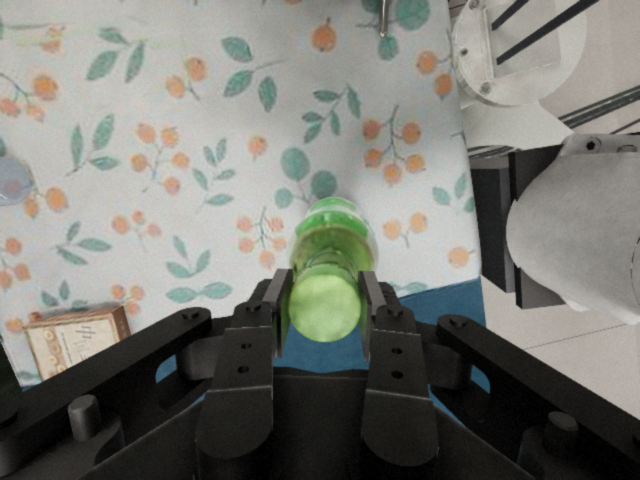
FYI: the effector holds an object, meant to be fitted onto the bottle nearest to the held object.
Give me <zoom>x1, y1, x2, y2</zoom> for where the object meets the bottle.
<zoom>280, 240, 400, 360</zoom>
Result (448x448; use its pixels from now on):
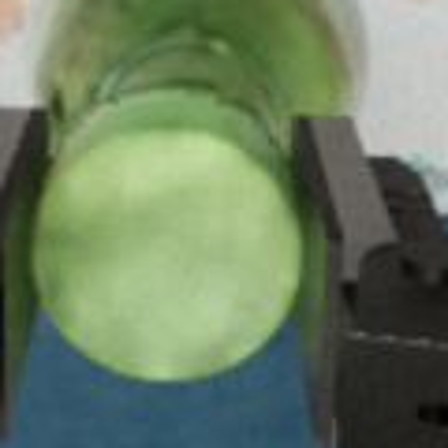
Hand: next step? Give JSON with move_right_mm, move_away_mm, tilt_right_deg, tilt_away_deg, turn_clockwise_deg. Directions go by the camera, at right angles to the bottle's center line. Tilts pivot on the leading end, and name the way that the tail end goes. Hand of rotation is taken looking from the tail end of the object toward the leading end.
{"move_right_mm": 1.8, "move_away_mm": 2.2, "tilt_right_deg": -1, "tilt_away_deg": 0, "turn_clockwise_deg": 0}
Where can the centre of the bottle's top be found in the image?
[186, 168]
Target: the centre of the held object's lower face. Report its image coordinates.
[169, 203]
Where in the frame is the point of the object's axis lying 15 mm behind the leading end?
[166, 252]
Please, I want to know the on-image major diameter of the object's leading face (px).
252 px
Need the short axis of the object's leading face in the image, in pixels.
237 px
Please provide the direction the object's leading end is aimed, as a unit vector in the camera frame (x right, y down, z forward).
[0.04, -0.20, 0.98]
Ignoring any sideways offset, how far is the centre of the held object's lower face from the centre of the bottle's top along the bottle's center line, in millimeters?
19 mm
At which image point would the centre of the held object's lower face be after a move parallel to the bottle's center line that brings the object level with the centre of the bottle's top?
[174, 152]
